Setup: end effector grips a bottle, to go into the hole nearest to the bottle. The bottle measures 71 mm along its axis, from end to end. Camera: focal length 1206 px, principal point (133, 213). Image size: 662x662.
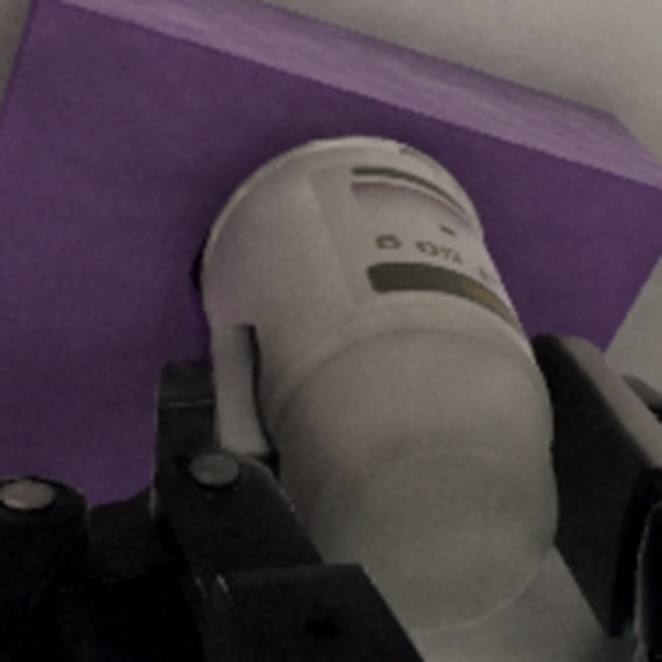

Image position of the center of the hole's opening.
(327, 294)
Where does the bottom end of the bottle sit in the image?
(340, 270)
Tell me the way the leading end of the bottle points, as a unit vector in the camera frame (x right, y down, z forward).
[0.02, -0.37, 0.93]
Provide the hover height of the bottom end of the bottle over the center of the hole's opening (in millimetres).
4.4
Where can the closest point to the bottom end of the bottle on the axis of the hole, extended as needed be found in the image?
(331, 307)
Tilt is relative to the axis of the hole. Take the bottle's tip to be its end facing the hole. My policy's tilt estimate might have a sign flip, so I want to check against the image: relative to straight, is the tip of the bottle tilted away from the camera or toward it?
The tip is tilted away from the camera.
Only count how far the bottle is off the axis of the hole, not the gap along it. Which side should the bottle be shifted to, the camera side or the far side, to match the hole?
The far side, 6.3 mm.
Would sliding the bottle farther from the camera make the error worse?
No
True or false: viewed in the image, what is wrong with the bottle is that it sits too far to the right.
True
